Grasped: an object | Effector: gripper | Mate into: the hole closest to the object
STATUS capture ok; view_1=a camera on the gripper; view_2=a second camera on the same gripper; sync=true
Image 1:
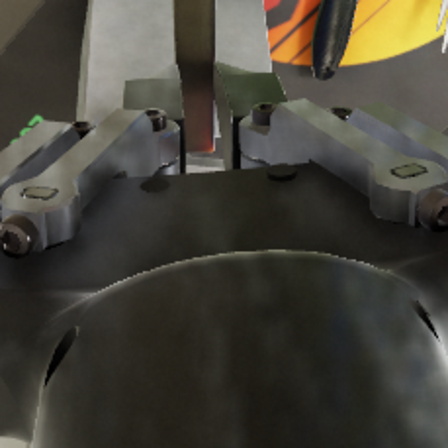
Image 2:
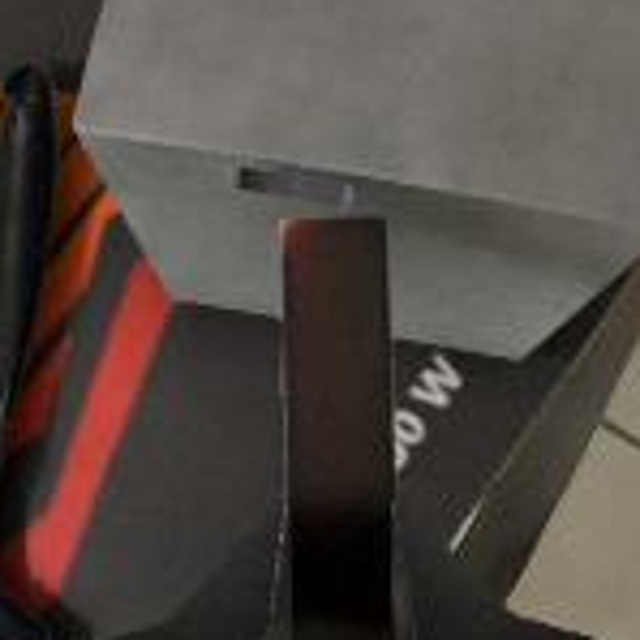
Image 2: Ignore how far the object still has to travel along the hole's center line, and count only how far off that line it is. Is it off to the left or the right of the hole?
right
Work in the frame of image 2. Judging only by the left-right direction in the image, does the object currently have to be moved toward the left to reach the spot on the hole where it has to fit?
Yes
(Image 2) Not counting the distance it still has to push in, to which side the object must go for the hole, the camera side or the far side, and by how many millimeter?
To the far side, 3.0 mm.
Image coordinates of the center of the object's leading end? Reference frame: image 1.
(195, 145)
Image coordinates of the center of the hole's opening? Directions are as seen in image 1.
(210, 147)
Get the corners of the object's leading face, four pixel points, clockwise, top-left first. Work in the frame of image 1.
(177, 137), (213, 136), (214, 152), (178, 154)
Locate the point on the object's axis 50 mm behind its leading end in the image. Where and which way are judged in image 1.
(194, 15)
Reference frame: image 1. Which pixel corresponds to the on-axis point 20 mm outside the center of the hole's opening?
(224, 101)
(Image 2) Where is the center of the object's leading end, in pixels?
(333, 223)
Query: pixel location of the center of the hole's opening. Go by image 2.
(291, 187)
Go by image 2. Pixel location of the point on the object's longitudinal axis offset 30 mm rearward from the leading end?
(340, 537)
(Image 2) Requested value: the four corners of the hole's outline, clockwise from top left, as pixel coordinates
(230, 165), (351, 184), (348, 208), (235, 189)
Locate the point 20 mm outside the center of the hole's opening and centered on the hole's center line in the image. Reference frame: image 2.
(254, 382)
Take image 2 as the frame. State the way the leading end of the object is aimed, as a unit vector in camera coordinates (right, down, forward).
[-0.01, -0.99, 0.13]
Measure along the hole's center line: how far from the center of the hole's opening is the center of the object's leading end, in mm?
3.8 mm
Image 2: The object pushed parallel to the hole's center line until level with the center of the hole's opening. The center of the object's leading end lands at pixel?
(340, 186)
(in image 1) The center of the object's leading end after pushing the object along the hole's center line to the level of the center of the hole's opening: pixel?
(193, 153)
